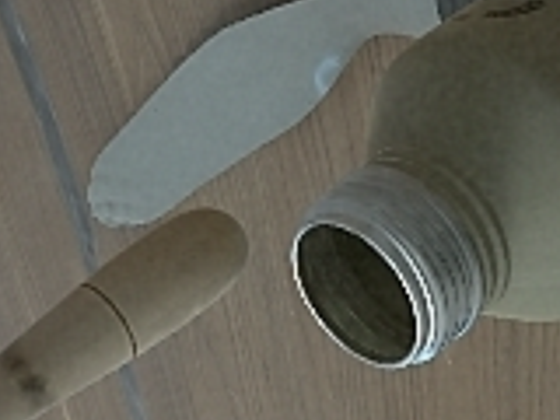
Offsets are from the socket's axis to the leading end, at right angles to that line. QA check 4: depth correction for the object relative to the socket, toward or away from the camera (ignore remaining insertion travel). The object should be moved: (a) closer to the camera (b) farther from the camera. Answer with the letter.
a
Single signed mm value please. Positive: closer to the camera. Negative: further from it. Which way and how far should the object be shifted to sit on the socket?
5.8
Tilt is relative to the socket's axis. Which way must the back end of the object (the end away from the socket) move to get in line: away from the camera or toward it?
Toward it
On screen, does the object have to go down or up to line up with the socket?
Down
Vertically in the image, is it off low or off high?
High
